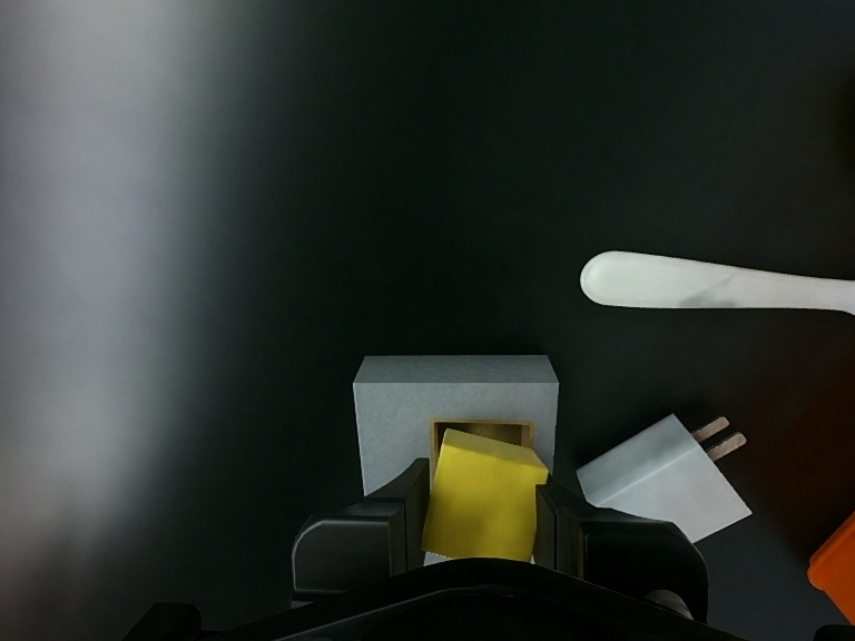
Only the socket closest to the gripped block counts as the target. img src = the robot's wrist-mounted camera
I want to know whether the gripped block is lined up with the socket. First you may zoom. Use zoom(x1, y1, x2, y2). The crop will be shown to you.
zoom(360, 391, 610, 641)
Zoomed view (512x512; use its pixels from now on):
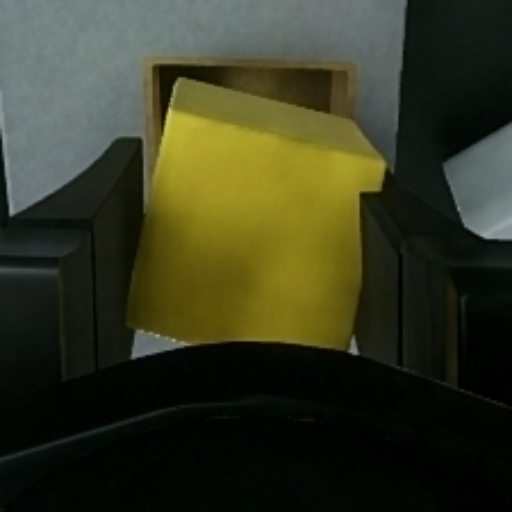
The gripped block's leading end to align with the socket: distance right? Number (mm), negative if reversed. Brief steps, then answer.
Leading end at [246, 187], socket at [249, 149]
Gap along the axis ≈ 11.6 mm
Pushed straight in, it lands at [244, 148]
Its miss has a component of 4.5 px left
Scale that way ≈ 4.99 px/mm
Offset = 4.5 / 4.99 = 0.9 mm
Answer: +0.9
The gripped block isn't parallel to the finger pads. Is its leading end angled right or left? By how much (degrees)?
0°
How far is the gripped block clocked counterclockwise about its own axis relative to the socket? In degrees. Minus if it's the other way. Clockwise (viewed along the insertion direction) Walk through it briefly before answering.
Across its leading end, its midline runs from [158, 165] to [337, 209]
Matched to the socket, that would run from [156, 185] to [339, 189]
So it's rolled about 12° clockwise
Answer: -12
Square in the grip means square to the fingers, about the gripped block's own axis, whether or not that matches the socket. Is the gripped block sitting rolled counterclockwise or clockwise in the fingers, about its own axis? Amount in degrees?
13° clockwise
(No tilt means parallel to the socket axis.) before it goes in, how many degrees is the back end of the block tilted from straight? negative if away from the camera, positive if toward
+25°
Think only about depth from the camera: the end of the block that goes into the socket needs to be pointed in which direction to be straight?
Toward the camera
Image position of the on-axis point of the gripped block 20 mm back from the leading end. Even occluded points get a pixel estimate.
[250, 220]
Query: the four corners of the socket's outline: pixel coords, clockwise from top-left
[151, 64], [349, 65], [341, 229], [157, 225]
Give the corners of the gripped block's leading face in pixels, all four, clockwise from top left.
[177, 75], [355, 117], [318, 303], [138, 257]
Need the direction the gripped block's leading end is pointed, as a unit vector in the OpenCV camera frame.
[0.08, 0.08, 0.99]
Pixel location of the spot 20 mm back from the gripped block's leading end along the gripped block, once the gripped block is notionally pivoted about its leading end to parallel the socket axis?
[252, 268]
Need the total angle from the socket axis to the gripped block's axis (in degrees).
25
